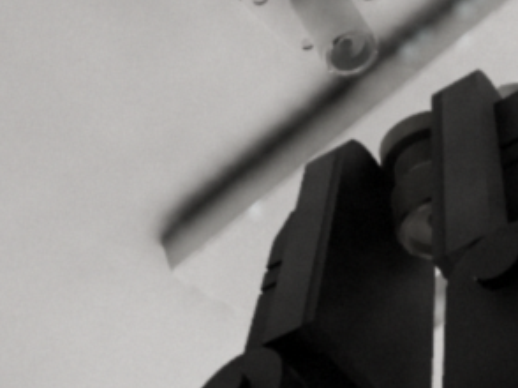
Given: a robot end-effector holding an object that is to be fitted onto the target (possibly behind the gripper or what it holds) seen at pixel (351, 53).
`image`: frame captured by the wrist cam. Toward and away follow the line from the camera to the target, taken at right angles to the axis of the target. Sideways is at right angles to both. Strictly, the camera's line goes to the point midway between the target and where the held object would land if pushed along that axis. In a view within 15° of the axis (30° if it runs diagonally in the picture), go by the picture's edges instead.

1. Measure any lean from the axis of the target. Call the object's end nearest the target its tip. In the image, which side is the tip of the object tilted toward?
Right

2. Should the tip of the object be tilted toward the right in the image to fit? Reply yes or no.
no

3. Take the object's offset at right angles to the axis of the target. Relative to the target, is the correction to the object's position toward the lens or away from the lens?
Toward the lens

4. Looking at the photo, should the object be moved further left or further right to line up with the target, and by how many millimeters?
Further left, 2.6 mm

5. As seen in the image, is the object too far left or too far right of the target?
Too far right
